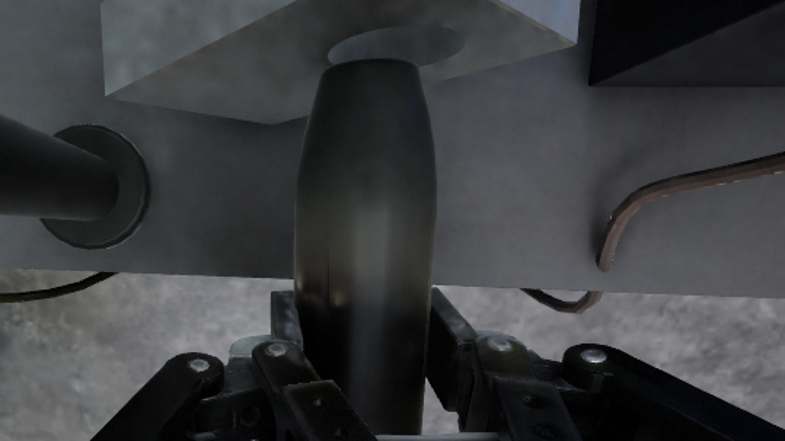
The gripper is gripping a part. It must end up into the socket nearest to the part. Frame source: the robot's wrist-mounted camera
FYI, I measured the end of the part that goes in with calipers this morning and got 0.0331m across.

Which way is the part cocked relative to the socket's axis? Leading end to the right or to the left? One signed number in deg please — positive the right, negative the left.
1
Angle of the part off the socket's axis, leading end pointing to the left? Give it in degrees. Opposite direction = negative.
-1
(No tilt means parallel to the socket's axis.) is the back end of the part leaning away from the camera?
yes
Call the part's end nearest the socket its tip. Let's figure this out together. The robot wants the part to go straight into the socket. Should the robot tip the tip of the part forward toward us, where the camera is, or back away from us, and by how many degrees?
Back away from us, 6 degrees.
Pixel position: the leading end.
(368, 66)
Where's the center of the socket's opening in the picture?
(394, 51)
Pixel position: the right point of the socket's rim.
(465, 44)
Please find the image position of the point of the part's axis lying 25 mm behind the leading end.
(365, 166)
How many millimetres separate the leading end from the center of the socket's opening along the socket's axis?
3.2 mm
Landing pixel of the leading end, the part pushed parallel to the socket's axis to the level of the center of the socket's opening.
(369, 53)
